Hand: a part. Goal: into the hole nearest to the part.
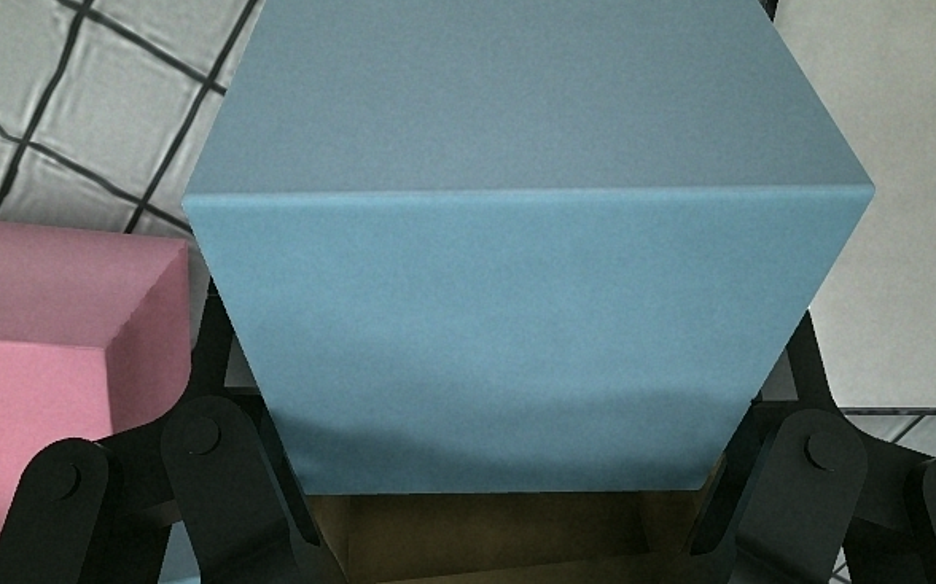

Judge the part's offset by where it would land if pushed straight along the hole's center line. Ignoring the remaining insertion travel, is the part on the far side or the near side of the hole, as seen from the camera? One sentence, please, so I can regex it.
It is on the far side.
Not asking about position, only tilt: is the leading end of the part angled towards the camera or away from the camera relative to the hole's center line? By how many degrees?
Towards, 1 deg
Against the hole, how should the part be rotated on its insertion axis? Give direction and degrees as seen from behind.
Anticlockwise 6°
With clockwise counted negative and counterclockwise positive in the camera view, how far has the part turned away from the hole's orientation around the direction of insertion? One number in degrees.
-6°
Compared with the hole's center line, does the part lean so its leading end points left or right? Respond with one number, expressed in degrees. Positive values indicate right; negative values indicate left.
1
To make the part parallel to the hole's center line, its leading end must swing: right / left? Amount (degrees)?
Left, 1 deg
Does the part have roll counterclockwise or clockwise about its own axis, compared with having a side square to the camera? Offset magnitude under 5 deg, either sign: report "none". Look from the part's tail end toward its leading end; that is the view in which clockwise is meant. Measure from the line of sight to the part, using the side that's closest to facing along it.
none
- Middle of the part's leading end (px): (496, 336)
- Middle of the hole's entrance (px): (492, 396)
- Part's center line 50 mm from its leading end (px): (502, 146)
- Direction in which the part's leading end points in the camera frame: [0.02, 0.68, 0.73]
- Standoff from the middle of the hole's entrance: 19.0 mm
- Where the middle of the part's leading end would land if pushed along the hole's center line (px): (493, 383)
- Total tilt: 1 deg
